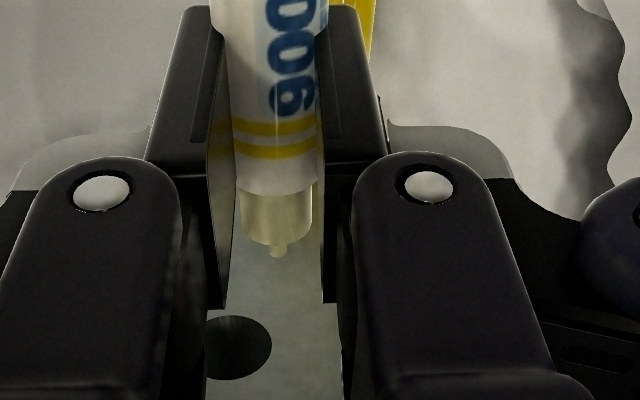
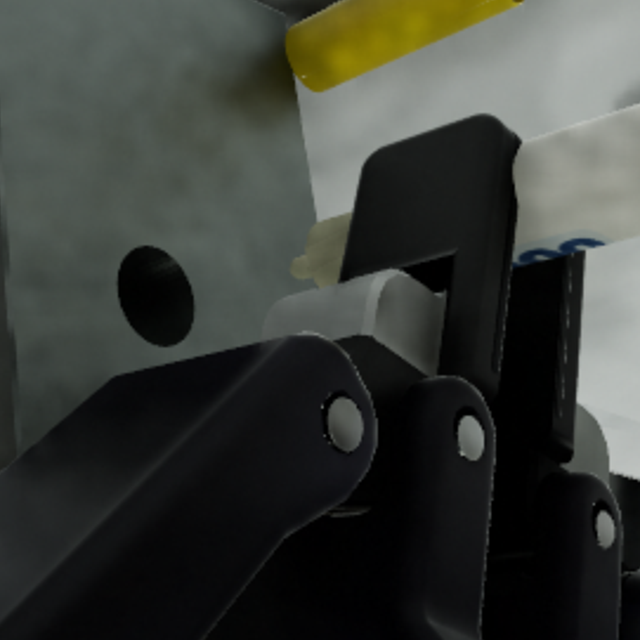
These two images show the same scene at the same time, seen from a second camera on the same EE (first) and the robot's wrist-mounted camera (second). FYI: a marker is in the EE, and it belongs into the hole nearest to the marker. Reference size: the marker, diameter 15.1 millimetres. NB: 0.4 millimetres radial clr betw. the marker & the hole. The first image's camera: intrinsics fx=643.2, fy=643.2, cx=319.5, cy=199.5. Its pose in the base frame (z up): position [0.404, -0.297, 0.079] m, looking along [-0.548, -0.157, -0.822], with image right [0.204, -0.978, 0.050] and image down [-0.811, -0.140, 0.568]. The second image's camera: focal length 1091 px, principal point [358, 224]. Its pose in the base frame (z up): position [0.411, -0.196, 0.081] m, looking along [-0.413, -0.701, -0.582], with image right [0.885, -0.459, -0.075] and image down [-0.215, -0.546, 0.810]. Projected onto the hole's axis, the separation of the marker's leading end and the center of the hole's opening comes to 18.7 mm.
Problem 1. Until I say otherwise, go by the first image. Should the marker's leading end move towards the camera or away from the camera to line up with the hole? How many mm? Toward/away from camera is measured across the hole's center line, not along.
towards, 2.9 mm

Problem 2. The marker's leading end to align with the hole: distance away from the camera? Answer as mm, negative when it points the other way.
-2.9
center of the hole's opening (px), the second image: [157, 295]
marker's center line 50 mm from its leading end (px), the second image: [594, 183]
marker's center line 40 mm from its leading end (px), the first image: [270, 40]
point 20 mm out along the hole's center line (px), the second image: [256, 257]
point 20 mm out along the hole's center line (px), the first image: [223, 262]
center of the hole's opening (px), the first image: [228, 345]
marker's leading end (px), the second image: [292, 270]
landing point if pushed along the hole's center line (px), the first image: [277, 331]
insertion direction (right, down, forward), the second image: [-0.80, 0.30, 0.52]

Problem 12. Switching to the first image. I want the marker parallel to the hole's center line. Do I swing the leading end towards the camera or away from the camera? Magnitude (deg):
towards, 5°
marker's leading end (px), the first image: [277, 255]
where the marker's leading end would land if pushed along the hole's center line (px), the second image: [201, 303]
